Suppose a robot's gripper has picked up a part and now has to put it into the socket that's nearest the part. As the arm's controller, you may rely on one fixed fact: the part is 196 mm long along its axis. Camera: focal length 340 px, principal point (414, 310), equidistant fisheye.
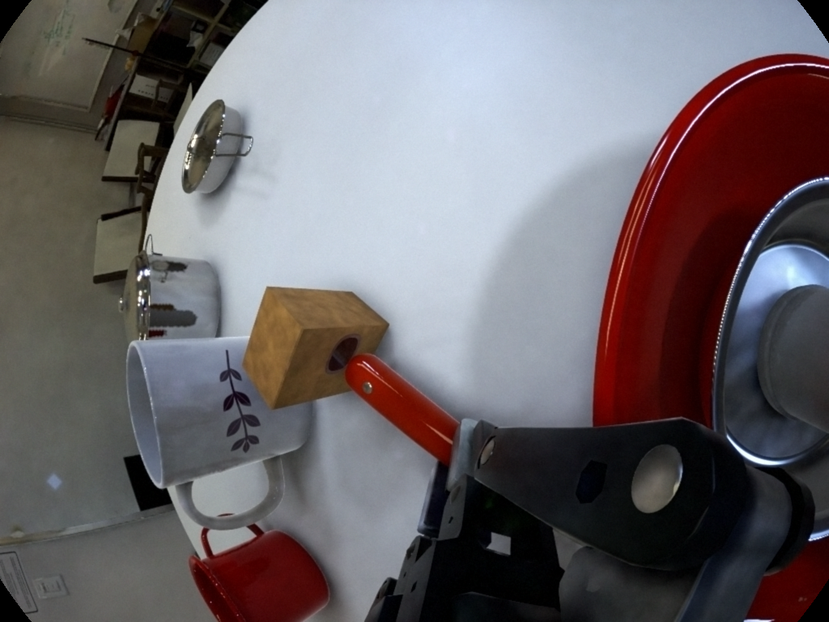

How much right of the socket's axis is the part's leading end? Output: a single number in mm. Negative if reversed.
0

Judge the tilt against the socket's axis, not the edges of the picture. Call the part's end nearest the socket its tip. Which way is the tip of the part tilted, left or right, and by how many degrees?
Left, 4 degrees

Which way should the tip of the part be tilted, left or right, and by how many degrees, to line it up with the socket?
Right, 4 degrees

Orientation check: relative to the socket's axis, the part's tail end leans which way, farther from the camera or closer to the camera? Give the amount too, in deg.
closer, 4°

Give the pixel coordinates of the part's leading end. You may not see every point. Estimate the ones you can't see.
(351, 362)

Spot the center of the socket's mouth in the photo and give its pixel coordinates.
(343, 354)

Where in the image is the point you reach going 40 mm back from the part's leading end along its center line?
(419, 418)

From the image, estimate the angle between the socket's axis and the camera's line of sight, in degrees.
59°

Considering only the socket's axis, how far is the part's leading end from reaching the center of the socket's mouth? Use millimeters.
6 mm

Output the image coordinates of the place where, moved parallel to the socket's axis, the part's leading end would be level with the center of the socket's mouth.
(343, 354)
